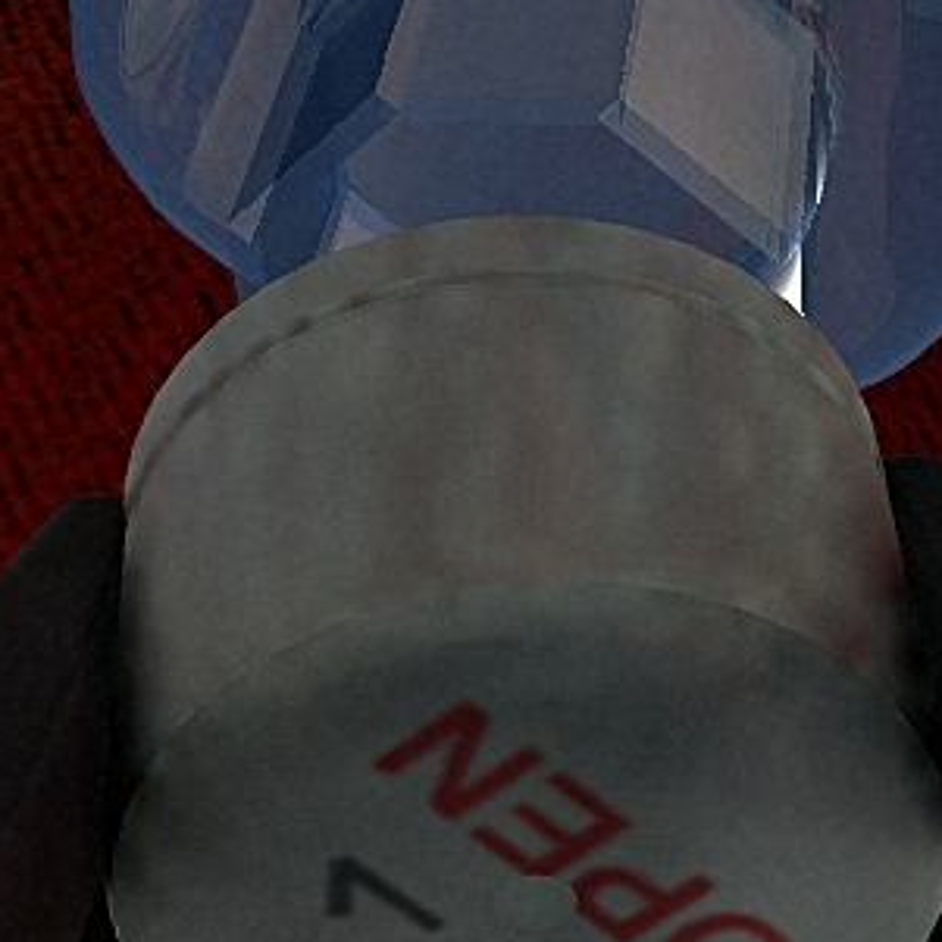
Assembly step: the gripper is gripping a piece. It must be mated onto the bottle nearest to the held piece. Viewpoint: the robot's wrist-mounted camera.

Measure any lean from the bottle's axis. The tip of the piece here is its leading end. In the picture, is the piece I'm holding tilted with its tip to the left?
Yes
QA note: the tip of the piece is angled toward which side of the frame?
Left
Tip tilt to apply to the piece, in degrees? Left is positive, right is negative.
-12°
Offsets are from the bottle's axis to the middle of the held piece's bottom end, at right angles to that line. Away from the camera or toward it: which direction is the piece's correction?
Toward the camera.
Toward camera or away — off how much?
4.7 mm away from the camera.
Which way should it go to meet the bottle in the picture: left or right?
Left
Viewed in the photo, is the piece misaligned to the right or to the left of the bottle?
Right
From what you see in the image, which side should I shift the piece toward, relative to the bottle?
The left
